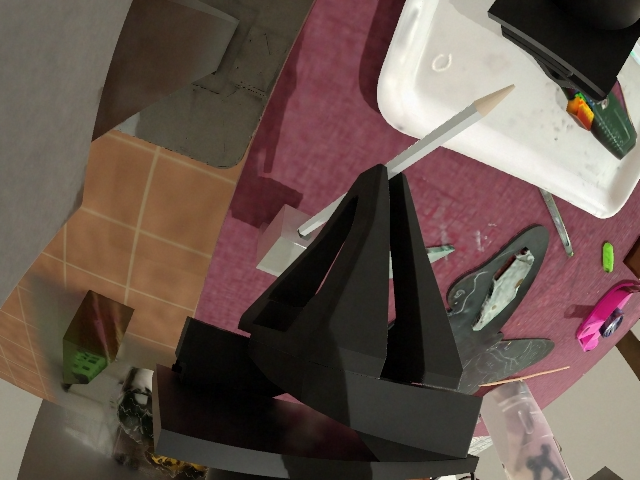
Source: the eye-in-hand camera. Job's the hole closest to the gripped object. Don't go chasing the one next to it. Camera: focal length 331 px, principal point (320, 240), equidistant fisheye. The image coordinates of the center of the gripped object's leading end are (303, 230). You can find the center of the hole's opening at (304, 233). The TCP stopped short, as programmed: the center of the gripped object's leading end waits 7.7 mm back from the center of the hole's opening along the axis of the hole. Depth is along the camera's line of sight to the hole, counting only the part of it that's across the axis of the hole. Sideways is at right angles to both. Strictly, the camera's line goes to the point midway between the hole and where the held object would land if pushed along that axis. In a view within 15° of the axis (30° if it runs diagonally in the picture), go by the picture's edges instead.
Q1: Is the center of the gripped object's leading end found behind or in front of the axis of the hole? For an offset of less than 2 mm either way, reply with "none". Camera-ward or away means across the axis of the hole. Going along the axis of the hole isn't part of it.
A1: In front
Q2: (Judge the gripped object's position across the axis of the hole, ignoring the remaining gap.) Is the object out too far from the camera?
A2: No
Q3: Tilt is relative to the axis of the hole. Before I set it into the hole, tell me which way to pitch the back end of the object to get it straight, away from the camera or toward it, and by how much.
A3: Away from the camera by 17°
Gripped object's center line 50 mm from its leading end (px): (358, 191)
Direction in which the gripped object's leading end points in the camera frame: [-0.51, 0.31, 0.80]
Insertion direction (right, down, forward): [-0.54, 0.58, 0.61]
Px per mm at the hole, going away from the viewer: 1.1
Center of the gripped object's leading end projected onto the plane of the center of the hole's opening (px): (296, 238)
